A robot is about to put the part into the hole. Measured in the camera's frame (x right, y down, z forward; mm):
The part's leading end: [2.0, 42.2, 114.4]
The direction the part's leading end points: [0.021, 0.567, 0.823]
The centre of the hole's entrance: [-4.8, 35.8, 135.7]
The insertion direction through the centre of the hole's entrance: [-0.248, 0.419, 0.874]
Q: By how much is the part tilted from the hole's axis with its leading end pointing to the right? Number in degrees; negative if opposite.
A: 15.4
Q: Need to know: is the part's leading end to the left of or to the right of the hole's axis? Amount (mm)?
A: Right, 2.5 mm
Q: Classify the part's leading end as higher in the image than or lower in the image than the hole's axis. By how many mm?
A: Lower, 14.9 mm
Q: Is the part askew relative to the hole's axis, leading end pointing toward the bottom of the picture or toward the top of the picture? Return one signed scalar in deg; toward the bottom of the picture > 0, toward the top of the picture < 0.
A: 9.0
